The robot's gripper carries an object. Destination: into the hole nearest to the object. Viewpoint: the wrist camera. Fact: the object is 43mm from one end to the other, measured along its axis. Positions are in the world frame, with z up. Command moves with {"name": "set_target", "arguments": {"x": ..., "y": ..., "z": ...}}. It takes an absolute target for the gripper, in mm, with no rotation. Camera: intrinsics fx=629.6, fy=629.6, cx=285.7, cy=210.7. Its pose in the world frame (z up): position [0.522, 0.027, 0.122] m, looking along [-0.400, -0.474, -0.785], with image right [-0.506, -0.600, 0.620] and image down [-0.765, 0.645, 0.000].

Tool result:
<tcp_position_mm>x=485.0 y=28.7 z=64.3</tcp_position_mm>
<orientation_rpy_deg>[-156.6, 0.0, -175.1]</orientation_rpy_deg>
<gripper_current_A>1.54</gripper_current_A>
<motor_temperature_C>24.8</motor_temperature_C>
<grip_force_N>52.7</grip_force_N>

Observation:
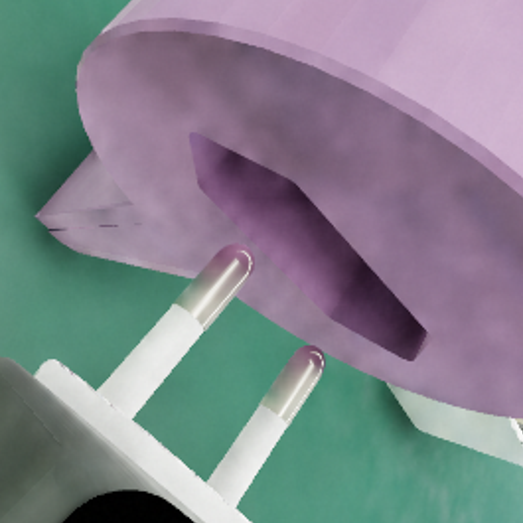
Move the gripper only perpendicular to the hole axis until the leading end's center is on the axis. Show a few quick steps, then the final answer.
Now at x=485.0 y=28.7 z=64.3
Move by x=4.6 y=0.8 z=7.2
x: 485.0 + 4.6 = 489.6
y: 28.7 + 0.8 = 29.5
z: 64.3 + 7.2 = 71.5
Answer: {"name": "set_target", "arguments": {"x": 489.6, "y": 29.5, "z": 71.5}}
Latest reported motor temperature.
24.8 C
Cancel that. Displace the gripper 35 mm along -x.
{"name": "set_target", "arguments": {"x": 450.0, "y": 28.7, "z": 64.3}}
